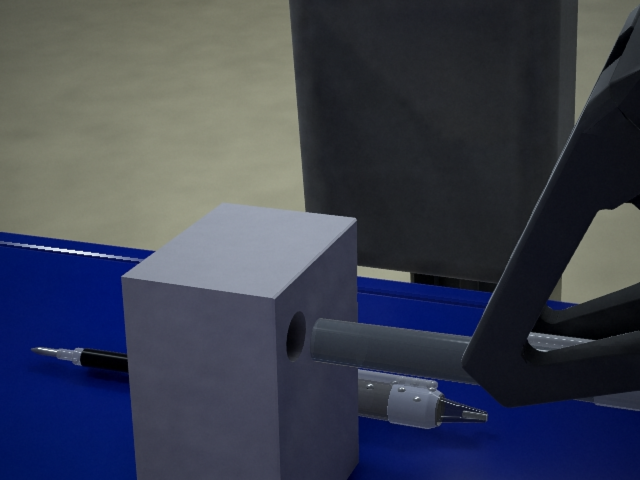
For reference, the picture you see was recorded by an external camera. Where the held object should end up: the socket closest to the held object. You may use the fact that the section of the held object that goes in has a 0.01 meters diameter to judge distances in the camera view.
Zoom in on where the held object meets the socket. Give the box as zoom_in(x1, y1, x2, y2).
zoom_in(260, 220, 460, 420)
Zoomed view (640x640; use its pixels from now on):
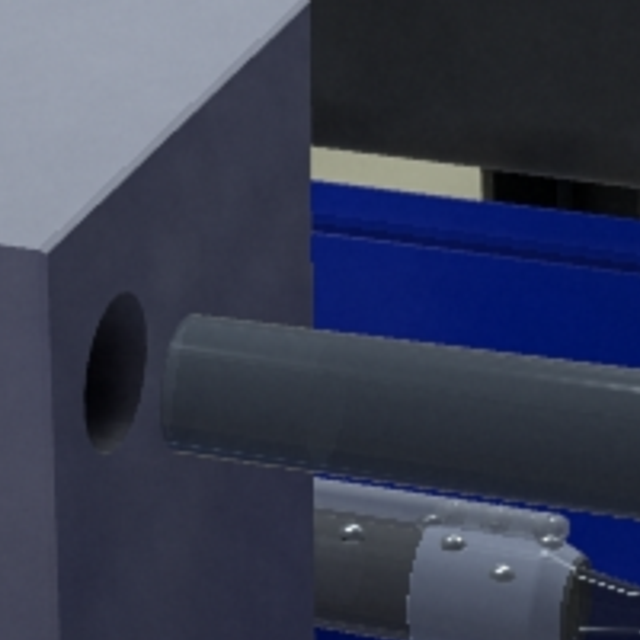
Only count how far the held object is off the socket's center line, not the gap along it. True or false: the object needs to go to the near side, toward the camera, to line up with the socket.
True
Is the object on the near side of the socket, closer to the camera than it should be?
No
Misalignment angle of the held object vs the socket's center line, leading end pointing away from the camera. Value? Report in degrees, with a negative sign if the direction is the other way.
0
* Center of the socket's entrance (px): (116, 372)
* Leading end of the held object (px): (184, 383)
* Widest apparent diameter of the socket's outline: 165 px
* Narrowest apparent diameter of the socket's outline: 58 px
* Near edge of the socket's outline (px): (86, 368)
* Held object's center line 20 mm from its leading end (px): (452, 419)
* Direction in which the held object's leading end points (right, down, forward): [-0.94, -0.10, 0.34]
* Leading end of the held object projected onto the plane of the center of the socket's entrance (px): (123, 374)
